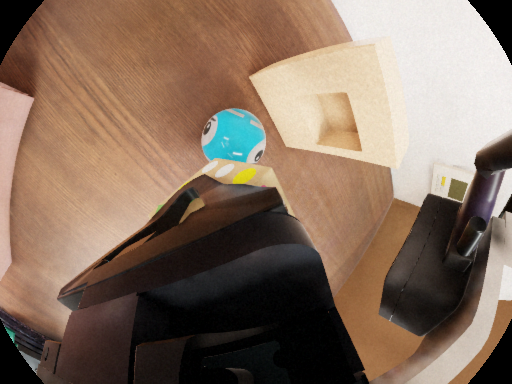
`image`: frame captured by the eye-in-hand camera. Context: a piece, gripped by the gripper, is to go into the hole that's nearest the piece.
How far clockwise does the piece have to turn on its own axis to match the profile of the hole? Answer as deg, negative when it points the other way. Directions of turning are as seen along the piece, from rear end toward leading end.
+1
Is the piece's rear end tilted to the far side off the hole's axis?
no
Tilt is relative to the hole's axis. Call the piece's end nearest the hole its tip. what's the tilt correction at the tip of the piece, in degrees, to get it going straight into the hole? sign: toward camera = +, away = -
+6°
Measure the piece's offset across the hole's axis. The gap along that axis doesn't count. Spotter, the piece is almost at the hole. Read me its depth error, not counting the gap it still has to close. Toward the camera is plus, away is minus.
+21.3 mm
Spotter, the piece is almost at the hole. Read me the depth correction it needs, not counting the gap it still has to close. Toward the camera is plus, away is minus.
-21.3 mm
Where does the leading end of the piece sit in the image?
[260, 198]
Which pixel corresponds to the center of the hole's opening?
[328, 122]
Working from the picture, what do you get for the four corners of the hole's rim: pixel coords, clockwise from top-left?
[294, 96], [346, 92], [362, 152], [315, 144]
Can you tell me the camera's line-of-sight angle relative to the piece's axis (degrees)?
70
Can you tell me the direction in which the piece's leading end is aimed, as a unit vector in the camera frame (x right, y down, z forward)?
[0.68, -0.64, 0.35]
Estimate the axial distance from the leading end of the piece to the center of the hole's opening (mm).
98.9
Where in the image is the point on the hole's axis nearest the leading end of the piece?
[250, 198]
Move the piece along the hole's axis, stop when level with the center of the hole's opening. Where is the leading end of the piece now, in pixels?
[344, 114]
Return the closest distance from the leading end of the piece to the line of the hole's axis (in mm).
21.8
